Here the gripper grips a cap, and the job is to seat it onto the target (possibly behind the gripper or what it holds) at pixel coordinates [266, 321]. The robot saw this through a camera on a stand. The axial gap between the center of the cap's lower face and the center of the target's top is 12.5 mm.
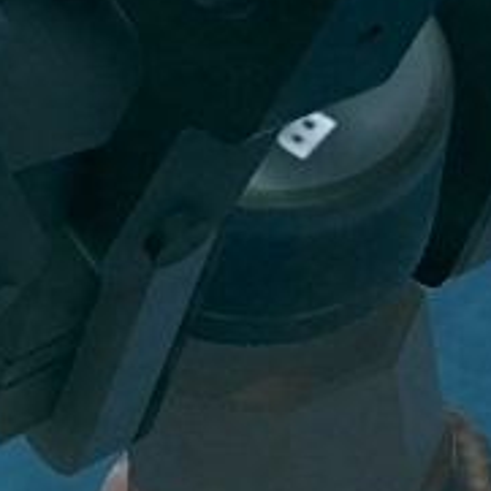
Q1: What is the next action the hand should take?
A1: Tilt the cap's rear end 12.3 degrees left and 18.9 degrees away from the camera, pivoting on its leading end. Then push it straight on.
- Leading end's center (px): (237, 191)
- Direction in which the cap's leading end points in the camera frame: [-0.15, 0.61, 0.78]
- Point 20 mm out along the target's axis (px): (231, 107)
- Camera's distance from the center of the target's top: 51.7 cm
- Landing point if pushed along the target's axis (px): (259, 323)
